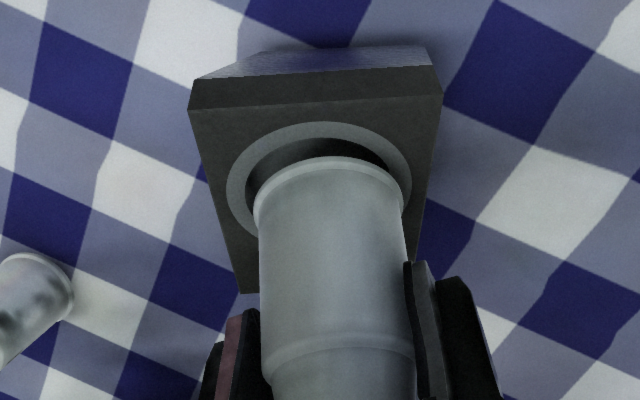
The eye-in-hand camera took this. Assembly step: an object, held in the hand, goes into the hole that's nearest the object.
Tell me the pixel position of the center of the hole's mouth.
(319, 195)
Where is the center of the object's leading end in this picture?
(328, 208)
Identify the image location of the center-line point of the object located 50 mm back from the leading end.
(342, 367)
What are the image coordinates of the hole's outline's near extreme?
(314, 137)
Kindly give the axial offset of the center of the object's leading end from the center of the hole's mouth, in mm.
7 mm
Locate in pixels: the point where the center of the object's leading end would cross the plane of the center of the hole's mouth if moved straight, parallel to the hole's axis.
(326, 193)
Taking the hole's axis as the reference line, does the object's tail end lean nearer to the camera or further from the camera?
Further
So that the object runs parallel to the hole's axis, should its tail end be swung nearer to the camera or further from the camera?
Nearer
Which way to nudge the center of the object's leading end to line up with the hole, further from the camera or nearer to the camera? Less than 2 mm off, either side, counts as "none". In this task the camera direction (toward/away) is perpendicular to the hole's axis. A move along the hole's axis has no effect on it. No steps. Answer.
none
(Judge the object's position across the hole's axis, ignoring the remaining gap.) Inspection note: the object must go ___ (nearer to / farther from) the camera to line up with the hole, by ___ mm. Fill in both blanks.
Farther from, 1 mm
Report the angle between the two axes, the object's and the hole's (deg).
3°
